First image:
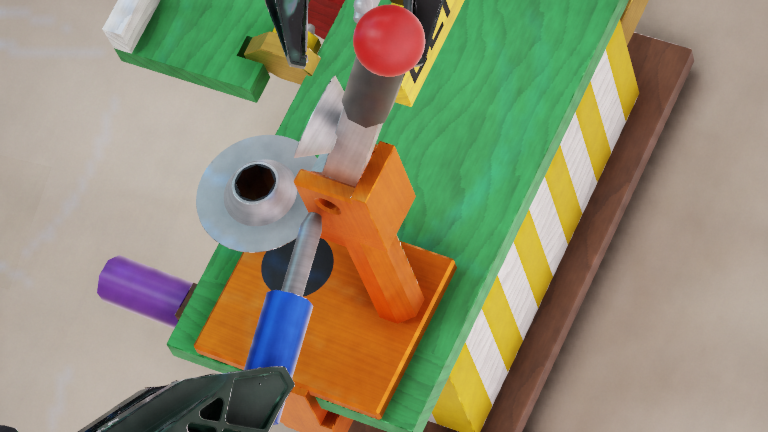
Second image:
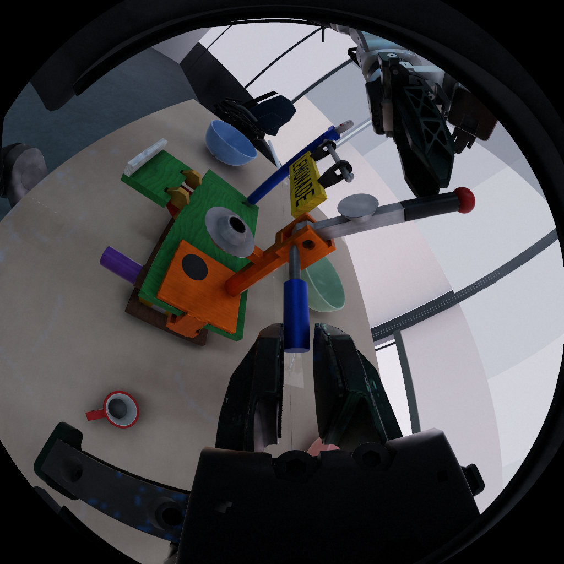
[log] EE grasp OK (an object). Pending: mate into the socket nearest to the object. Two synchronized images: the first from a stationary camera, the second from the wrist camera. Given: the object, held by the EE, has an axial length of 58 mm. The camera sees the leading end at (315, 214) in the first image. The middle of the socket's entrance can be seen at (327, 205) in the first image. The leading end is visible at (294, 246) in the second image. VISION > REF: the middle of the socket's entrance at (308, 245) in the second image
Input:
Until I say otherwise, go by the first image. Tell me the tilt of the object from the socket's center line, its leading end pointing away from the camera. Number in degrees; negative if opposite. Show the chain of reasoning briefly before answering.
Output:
If it were straight, the object would be seen about 71° from end-on
It's seen about 74° from end-on
Its rear end leans 74 - 71 = 3° away from the camera, so its leading end points towards the camera
=> -3
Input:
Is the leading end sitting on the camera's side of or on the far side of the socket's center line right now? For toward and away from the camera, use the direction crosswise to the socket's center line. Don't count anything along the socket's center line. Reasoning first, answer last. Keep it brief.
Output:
The first image: leading end at (315, 214), socket at (327, 205)
The second image: leading end at (294, 246), socket at (308, 245)
Let g be the gap along the axis, d the offset away from the first image's camera, and s the offset to the right in the first image
s ≈ -2.0 mm
In the first image it looks 3.4 mm out along the axis: 0.94 g + 0.33 d = 3.4
In the second image it looks -8.0 mm across the axis (right is positive): -0.98 d + 0.18 s = -8.0
Solving: g = 0.9 mm, d = 7.8 mm
=> Far side
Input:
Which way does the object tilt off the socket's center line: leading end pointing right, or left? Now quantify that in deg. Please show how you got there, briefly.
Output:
Leading end at (315, 214)
30 mm back along its center line: (284, 317)
If it were straight, that would be at (267, 309)
The difference has a component of 19.2 px right
At about 3.75 px/mm, that's 19.2 / 3.75 = 5.1 mm
Its rear end leans asin(5.1 / 30) = 10° that way, so its leading end points left
=> 10 degrees left
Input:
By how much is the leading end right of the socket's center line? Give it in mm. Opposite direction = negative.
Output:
-2.0
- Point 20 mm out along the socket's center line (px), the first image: (295, 269)
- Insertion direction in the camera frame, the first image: [0.42, -0.84, 0.34]
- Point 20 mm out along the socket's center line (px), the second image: (310, 271)
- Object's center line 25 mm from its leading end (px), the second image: (295, 285)
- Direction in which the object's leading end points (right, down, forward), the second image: [0.01, -0.88, 0.48]
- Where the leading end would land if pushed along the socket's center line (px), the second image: (294, 245)
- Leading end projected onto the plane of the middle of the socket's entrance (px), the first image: (316, 211)
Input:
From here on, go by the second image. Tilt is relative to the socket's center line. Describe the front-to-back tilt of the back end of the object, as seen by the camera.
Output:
Leaning away from the camera
